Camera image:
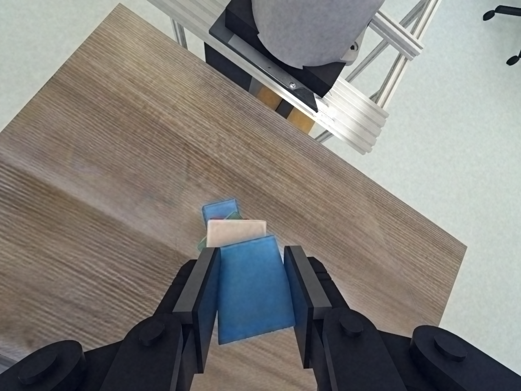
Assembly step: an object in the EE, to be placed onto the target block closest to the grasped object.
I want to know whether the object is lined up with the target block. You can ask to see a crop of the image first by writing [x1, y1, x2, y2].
[170, 170, 320, 320]
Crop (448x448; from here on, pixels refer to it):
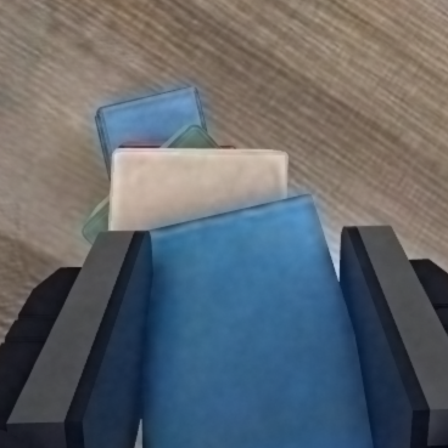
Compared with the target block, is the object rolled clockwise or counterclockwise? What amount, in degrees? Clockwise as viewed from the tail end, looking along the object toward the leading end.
14° counterclockwise
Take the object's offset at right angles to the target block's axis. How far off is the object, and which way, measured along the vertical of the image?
9 mm toward the bottom
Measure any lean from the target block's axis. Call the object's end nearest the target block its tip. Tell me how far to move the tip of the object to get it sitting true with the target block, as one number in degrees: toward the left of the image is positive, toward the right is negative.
9°
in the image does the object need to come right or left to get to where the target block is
left
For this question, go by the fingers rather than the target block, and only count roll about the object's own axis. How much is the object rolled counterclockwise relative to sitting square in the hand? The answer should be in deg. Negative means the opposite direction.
12
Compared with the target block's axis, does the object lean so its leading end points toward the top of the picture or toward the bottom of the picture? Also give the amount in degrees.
0°
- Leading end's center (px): [244, 296]
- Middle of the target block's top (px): [200, 236]
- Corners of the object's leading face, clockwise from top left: [138, 231], [312, 191], [350, 361], [173, 404]
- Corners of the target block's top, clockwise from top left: [110, 149], [289, 151], [286, 319], [103, 328]
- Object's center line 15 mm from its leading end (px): [244, 328]
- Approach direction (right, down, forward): [-0.20, 0.08, 0.98]
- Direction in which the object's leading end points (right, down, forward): [-0.05, 0.07, 1.00]
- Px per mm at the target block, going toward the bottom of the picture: 6.0
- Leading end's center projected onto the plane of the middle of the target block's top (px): [240, 289]
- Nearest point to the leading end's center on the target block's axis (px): [202, 240]
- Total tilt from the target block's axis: 9°
